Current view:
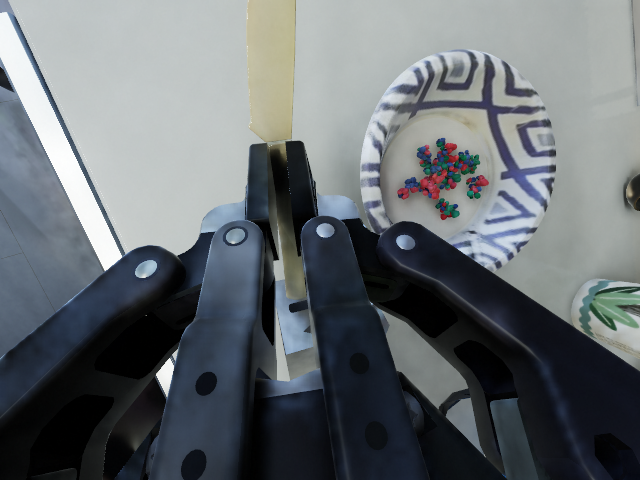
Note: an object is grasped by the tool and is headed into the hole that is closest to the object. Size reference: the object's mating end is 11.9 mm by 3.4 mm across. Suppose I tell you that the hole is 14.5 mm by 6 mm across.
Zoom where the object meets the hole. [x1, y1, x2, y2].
[240, 230, 340, 330]
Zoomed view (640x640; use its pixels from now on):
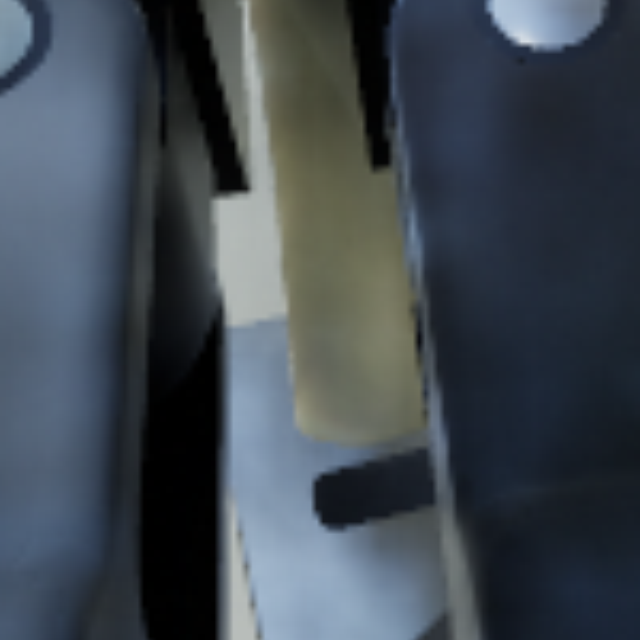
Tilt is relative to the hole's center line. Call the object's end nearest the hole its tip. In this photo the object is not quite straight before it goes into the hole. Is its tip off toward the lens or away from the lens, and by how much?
Toward the lens, 9.3°
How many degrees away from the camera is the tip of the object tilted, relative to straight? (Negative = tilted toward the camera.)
-9.3°
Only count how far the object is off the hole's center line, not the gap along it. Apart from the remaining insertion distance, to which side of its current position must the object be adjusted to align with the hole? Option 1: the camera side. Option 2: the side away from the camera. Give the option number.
1
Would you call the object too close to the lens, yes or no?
No
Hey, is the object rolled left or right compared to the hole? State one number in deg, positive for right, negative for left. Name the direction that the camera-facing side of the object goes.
-11.4
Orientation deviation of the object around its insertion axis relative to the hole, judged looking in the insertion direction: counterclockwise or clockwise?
clockwise
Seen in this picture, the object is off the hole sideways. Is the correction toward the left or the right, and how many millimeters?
Toward the right, 2 mm
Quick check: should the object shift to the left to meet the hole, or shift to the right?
It should shift to the right.
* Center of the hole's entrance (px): (395, 484)
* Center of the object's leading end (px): (369, 438)
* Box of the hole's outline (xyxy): [311, 441, 478, 530]
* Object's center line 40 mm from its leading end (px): (333, 49)
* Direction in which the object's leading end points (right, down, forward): [0.02, 0.84, 0.55]
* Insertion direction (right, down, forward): [-0.02, 0.74, 0.67]
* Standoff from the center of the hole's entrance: 3 mm
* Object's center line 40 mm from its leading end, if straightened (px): (344, 104)
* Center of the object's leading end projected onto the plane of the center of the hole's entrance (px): (371, 459)
